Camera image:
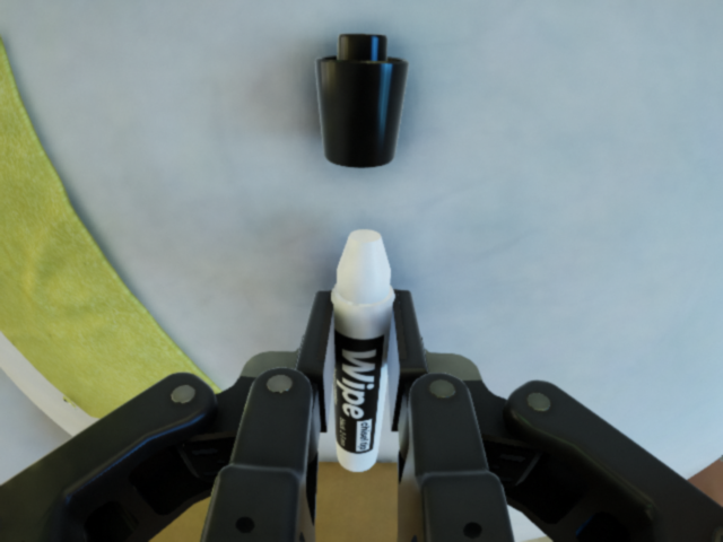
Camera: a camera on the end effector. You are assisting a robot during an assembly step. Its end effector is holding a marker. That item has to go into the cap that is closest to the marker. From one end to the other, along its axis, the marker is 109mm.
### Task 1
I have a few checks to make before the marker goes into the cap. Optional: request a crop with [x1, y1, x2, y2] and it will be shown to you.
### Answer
[300, 130, 570, 400]
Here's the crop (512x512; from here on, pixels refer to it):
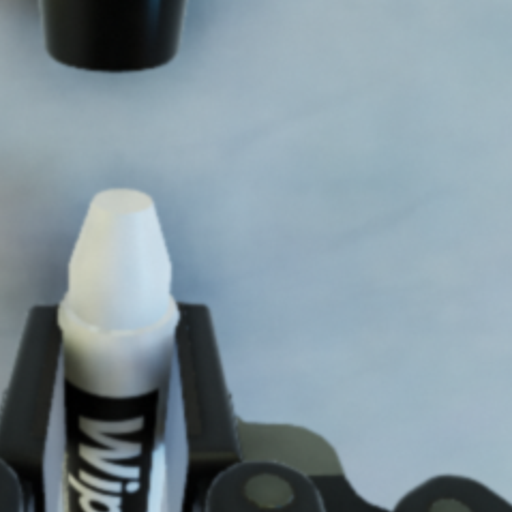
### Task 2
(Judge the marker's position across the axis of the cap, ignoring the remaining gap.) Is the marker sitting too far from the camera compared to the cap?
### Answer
No
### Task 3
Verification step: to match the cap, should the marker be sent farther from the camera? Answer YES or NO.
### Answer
YES
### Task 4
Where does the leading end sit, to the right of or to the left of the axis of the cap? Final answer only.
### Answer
Right
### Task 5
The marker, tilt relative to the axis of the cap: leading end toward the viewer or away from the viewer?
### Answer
Away
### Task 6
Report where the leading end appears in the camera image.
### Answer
[122, 200]
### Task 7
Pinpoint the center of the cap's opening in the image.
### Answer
[111, 47]
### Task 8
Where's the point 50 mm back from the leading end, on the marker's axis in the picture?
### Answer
[113, 460]
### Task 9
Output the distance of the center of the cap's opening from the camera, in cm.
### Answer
8.0 cm
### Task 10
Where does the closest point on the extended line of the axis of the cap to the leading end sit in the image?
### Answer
[108, 187]
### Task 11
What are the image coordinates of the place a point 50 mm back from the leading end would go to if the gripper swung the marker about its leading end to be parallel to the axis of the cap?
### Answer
[113, 425]
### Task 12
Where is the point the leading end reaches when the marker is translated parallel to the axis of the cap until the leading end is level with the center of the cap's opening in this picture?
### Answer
[128, 57]
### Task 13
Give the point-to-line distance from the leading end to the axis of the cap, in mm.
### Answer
4 mm
